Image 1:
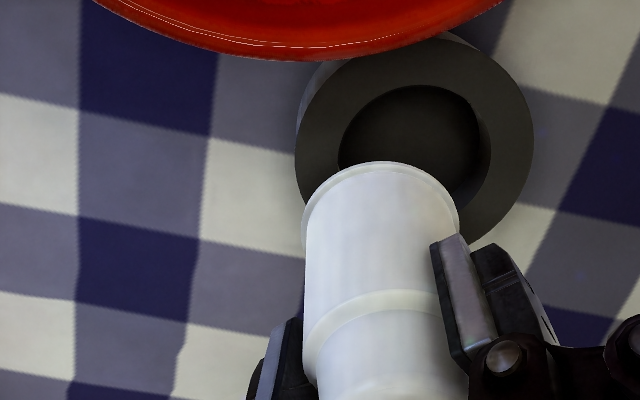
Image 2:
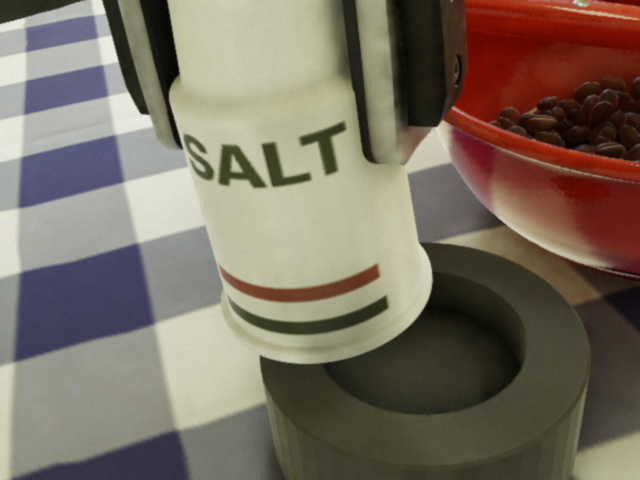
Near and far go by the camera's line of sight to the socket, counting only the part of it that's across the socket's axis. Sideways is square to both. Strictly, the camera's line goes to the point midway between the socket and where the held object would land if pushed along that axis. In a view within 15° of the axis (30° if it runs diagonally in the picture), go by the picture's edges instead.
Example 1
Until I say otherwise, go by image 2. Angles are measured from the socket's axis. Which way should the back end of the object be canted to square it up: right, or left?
It should be canted right.
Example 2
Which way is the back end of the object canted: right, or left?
It's canted left.
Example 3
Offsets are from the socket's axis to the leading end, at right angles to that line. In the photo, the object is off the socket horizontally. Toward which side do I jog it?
The right side
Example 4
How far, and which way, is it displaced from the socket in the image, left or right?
20 mm left
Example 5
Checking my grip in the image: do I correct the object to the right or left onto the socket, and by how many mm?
Right, 20 mm
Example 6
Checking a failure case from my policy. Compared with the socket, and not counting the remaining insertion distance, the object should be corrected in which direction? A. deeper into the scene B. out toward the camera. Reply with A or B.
B
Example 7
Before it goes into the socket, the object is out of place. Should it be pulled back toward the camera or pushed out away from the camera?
Pulled back
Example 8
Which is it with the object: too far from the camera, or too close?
Too far from the camera, 1 mm.
